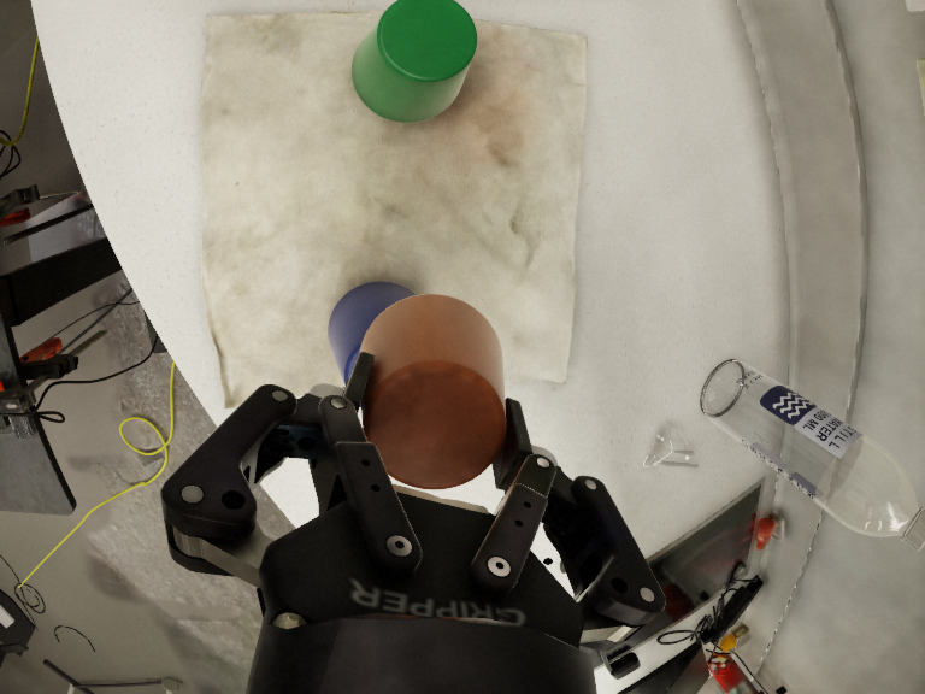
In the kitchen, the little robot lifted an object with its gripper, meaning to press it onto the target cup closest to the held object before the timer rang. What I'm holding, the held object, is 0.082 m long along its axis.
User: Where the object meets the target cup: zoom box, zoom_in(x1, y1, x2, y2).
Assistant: zoom_in(220, 240, 530, 550)
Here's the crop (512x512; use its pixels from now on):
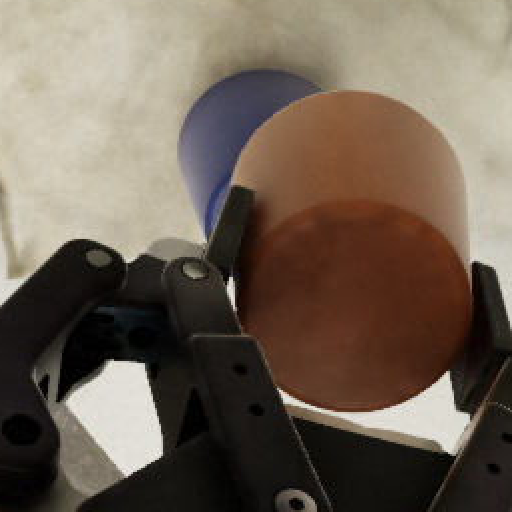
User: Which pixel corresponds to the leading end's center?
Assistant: (348, 207)
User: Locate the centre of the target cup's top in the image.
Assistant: (281, 227)
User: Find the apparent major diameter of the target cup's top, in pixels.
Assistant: 149 px
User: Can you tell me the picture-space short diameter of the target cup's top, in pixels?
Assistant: 134 px
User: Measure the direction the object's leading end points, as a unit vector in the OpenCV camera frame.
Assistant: [-0.09, -0.26, 0.96]
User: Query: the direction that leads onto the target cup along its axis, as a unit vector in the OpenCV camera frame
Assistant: [-0.25, -0.35, 0.90]
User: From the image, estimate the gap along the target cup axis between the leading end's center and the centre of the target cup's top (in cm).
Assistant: 1.6 cm
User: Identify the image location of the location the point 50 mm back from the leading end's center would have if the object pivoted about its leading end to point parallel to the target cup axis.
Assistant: (382, 280)
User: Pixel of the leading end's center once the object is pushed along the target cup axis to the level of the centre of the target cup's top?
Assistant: (339, 189)
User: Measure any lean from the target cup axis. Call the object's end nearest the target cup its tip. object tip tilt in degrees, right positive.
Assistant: 7
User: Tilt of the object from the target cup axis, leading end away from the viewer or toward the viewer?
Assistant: away
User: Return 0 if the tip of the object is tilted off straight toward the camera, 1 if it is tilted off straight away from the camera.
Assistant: 1
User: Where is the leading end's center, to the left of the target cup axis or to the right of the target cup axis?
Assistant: right
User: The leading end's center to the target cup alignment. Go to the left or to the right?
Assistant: left
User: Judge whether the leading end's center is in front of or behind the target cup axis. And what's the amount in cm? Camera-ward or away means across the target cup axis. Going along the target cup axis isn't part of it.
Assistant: in front, 0.6 cm
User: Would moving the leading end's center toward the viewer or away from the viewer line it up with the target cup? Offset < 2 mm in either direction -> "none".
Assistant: away
